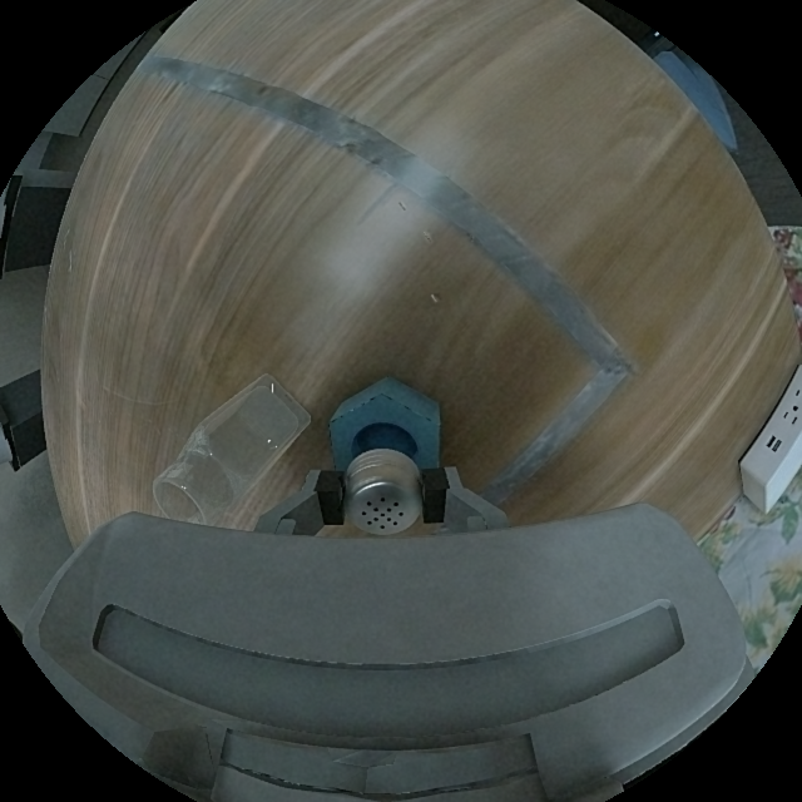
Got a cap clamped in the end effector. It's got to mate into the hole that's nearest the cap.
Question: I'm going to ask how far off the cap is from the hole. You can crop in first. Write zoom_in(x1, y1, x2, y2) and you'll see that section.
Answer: zoom_in(310, 370, 480, 540)
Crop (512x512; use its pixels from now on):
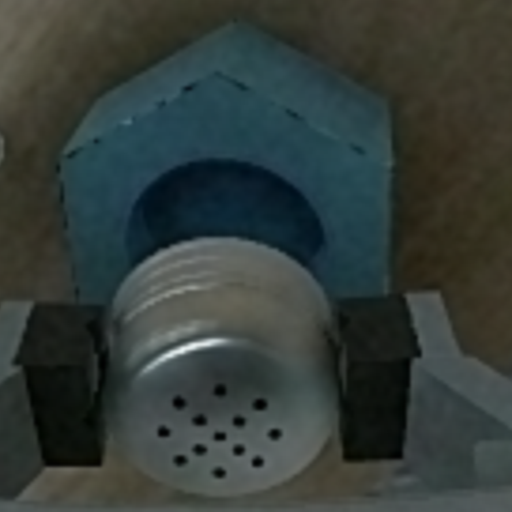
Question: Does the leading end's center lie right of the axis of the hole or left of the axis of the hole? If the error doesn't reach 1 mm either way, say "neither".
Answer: right
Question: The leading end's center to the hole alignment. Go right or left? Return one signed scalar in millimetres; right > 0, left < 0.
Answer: -2.3
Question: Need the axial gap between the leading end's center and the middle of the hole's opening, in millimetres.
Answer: 21.6
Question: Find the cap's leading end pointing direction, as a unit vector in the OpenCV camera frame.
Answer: [-0.04, -0.36, 0.93]
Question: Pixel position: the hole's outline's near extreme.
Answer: (245, 161)
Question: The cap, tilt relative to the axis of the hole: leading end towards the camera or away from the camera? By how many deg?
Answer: 2.0° away
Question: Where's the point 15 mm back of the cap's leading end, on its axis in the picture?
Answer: (219, 399)
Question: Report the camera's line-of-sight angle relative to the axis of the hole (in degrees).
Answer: 32.1
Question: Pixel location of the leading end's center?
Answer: (220, 334)
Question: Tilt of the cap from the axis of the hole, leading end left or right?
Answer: left
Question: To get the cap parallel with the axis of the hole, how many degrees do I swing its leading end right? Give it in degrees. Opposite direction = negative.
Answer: 6.6
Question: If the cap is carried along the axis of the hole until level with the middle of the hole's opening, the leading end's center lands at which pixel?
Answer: (237, 257)
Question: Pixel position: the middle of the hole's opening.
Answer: (225, 250)
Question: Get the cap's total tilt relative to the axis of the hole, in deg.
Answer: 6.9
